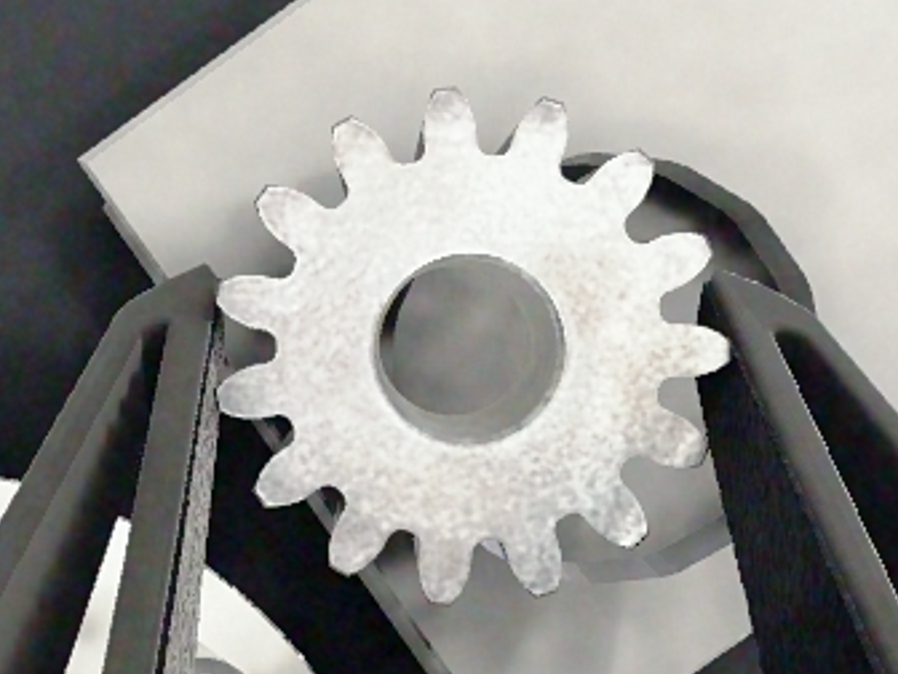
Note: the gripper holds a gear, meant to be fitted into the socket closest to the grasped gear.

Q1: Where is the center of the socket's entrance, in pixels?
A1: (607, 370)
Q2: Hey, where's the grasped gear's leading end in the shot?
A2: (451, 341)
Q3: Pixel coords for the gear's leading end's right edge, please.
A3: (664, 341)
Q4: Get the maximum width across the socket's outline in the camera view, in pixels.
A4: 433 px
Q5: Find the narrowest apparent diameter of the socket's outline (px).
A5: 426 px
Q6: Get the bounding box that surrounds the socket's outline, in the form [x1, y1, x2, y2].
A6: [393, 155, 822, 583]
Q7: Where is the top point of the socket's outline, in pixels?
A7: (609, 151)
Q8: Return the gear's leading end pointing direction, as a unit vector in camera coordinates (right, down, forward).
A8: [0.01, -0.04, 1.00]
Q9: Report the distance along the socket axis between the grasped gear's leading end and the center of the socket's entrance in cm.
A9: Unclear when looking along the axis: about 0.50 to 2.00 cm. A look from the side would settle it.
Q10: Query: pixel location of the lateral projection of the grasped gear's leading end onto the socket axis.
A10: (620, 373)
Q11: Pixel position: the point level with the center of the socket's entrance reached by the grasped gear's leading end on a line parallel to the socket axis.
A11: (448, 338)
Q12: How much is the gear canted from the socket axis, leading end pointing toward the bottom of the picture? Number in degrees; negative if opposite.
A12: 0
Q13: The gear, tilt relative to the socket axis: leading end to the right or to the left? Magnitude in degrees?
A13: left, 1°
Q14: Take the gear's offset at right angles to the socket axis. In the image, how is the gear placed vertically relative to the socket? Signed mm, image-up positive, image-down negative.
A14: +3.3 mm
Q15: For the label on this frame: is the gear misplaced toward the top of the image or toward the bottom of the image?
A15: Top
